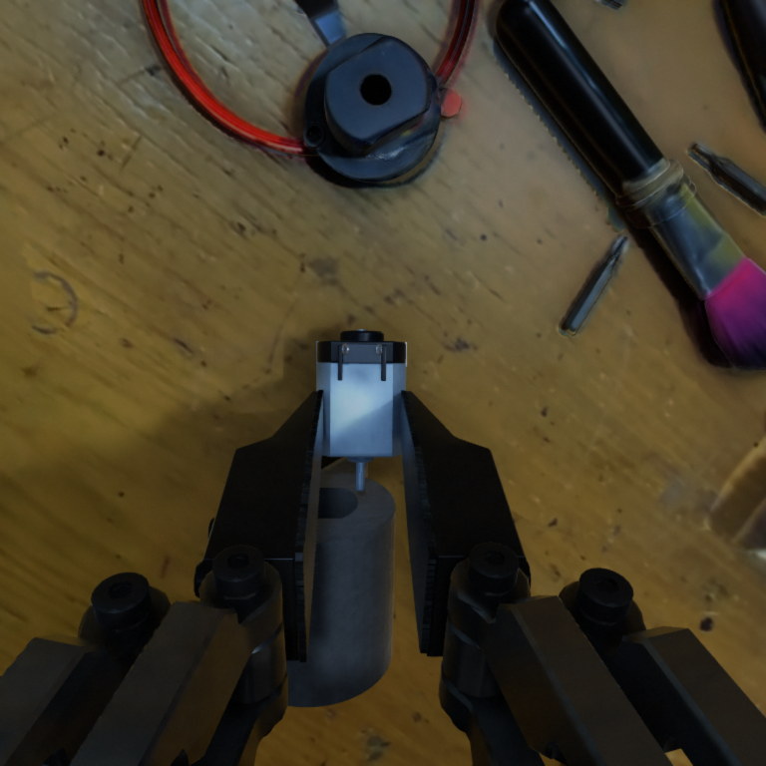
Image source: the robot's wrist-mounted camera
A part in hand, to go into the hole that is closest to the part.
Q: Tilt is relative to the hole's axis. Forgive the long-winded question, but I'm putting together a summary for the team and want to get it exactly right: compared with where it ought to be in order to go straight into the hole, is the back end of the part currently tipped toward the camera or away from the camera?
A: Away
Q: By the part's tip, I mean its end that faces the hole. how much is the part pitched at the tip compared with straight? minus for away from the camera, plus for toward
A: +14°
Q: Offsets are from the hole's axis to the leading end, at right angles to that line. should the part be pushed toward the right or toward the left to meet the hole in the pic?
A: toward the left
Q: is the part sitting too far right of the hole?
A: yes
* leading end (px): (360, 490)
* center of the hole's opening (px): (312, 502)
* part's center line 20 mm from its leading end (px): (361, 402)
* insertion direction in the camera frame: [-0.02, 0.96, 0.26]
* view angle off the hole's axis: 64°
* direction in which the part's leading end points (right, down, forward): [-0.01, 1.00, 0.03]
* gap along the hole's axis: 3.0 mm
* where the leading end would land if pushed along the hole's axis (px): (360, 502)
